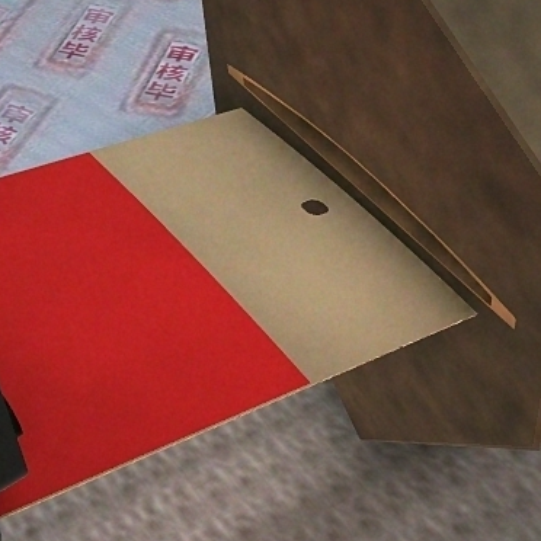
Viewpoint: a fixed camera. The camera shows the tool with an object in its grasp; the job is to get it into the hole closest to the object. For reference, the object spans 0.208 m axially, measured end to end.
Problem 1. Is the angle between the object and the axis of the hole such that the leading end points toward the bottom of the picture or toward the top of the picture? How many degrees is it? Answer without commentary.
Down, 8.1°
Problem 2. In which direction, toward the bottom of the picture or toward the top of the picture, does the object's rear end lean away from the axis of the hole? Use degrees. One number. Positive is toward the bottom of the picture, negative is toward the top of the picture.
-8.1
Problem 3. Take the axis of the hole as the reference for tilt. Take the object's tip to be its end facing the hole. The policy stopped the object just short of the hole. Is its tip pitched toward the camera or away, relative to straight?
Its tip is pitched away from the camera.
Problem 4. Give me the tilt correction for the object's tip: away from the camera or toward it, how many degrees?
Toward the camera, 11.5°
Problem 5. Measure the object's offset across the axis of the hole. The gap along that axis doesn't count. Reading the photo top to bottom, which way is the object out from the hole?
Toward the bottom
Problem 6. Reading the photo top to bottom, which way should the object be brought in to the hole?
Toward the top
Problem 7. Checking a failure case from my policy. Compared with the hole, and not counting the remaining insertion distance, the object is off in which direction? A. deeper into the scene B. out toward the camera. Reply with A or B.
A
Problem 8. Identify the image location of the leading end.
[350, 199]
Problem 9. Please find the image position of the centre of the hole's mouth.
[355, 173]
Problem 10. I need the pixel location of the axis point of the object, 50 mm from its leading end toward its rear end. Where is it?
[121, 279]
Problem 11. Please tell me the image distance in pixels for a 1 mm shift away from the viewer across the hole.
2.4
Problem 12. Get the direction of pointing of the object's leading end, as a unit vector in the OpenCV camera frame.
[0.83, -0.29, 0.47]
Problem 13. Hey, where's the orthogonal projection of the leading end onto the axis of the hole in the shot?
[348, 176]
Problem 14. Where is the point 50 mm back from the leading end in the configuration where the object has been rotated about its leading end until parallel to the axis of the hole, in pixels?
[122, 326]
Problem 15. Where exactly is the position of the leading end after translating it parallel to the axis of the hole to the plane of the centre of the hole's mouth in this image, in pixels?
[357, 195]
